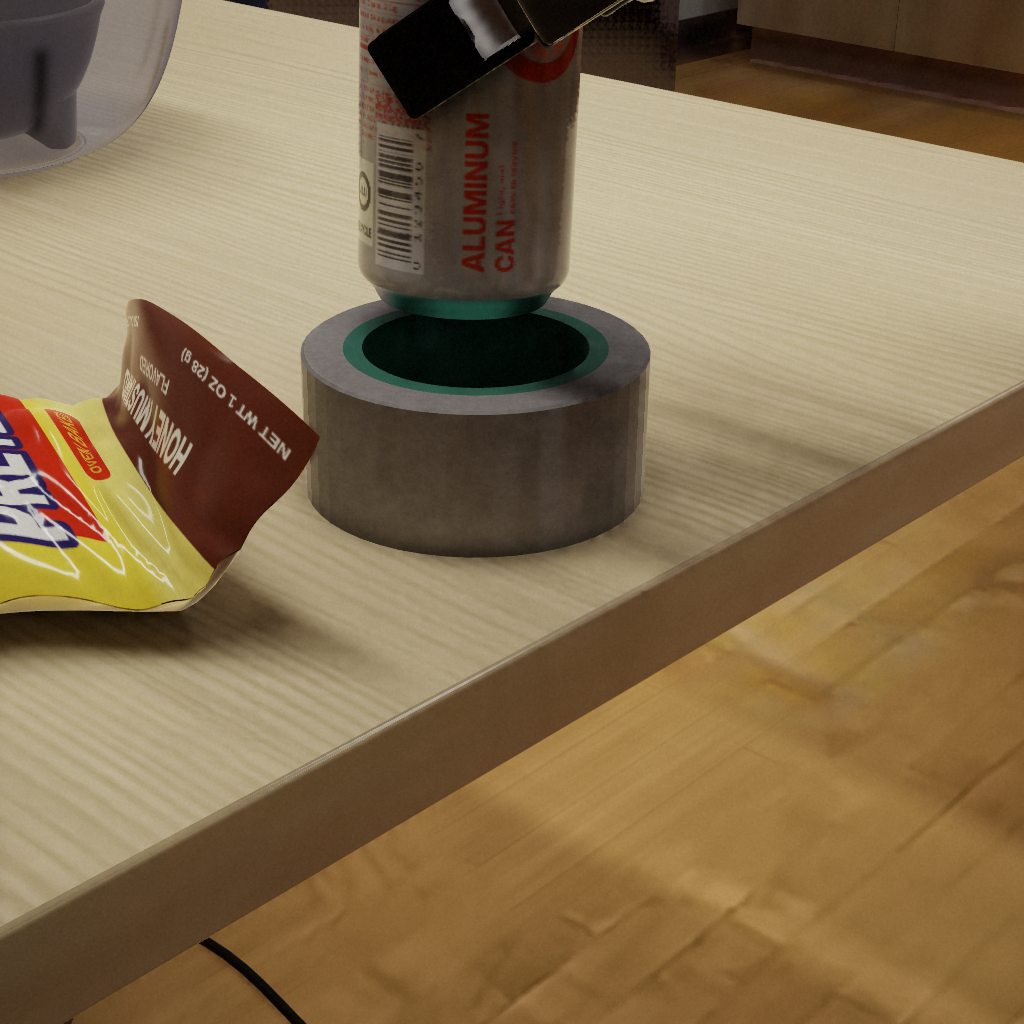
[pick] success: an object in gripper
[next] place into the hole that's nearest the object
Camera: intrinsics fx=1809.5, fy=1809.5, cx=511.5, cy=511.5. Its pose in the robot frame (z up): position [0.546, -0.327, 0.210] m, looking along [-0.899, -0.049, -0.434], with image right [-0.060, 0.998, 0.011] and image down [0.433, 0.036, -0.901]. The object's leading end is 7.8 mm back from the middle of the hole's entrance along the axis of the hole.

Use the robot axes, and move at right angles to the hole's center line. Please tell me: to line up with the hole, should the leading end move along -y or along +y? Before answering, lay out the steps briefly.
Move right ≈ 3.6 mm, along [-0.08, 1.00, 0.00]
Move to the far side ≈ -16.9 mm, along [-1.00, -0.08, 0.00]
y: 3.6 × 1.0 + -16.9 × -0.08 = 5.0 mm
So: +y
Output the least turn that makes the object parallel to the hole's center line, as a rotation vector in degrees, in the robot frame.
[2, 4, 0]
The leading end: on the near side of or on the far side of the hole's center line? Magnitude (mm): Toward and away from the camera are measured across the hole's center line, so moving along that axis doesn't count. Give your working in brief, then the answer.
Leading end at (462, 297), hole at (475, 345)
Gap along the axis ≈ 7.8 mm
Pushed straight in, it lands at (462, 324)
Its miss has a component of 21.5 px to the far side
Scale that way ≈ 1.28 px/mm
Offset = 21.5 / 1.28 = 16.8 mm
So: far side, 16.8 mm
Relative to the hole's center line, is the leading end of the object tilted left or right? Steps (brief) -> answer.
Leading end at (462, 297)
50 mm back along its center line: (468, 113)
If it were straight, that would be at (462, 115)
The difference has a component of 6.3 px right
At about 3.81 px/mm, that's 6.3 / 3.81 = 1.7 mm
Its top leans asin(1.7 / 50) = 2° that way, so its leading end points left
So: left
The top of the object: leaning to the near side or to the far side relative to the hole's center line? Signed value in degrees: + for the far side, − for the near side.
4
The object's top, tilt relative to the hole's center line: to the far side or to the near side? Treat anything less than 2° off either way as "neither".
far side
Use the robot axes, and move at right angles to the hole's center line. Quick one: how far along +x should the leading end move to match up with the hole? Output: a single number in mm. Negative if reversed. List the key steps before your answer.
Move right ≈ 3.6 mm, along [-0.08, 1.00, 0.00]
Move to the far side ≈ -16.9 mm, along [-1.00, -0.08, 0.00]
x: 3.6 × -0.08 + -16.9 × -1.0 = 16.6 mm
So: 16.6
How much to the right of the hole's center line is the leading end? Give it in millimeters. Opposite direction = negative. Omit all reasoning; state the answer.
-3.6
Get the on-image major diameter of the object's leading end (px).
172 px
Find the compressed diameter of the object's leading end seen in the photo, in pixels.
46 px
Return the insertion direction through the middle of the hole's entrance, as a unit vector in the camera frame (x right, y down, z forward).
[-0.01, 0.90, 0.43]
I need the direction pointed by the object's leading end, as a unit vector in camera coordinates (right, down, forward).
[-0.04, 0.93, 0.38]
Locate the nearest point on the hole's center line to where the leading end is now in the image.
(476, 318)
